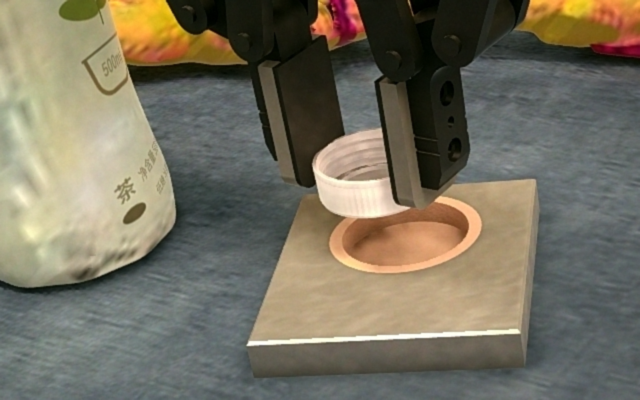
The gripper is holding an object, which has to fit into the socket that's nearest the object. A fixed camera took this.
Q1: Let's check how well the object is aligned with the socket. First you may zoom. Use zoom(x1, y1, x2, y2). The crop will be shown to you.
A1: zoom(260, 70, 570, 380)
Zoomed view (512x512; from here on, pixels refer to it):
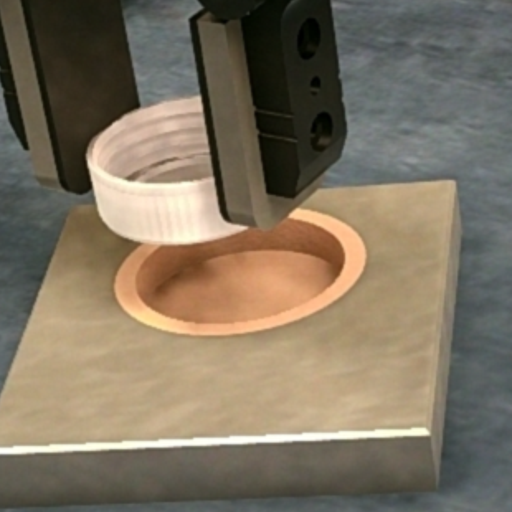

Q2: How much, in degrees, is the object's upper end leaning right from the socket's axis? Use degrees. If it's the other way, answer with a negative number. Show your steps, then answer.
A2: Bottom at (194, 200)
10 mm back along its center line: (185, 146)
If it were straight, that would be at (185, 146)
The difference has a component of 0.3 px right
At about 6.13 px/mm, that's 0.3 / 6.13 = 0.0 mm
Its upper end leans asin(0.0 / 10) = 0° that way
Answer: 0

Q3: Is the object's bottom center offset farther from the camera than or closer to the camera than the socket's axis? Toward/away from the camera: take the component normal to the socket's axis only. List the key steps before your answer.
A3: Bottom at (194, 200), socket at (239, 268)
Gap along the axis ≈ 18.1 mm
Pushed straight in, it lands at (211, 294)
Its miss has a component of 21.0 px closer to the camera
Scale that way ≈ 2.89 px/mm
Offset = 21.0 / 2.89 = 7.3 mm
Answer: closer

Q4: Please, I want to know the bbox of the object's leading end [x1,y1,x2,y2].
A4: [99, 155, 290, 248]

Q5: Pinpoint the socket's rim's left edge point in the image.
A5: (134, 285)

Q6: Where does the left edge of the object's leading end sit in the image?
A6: (99, 216)
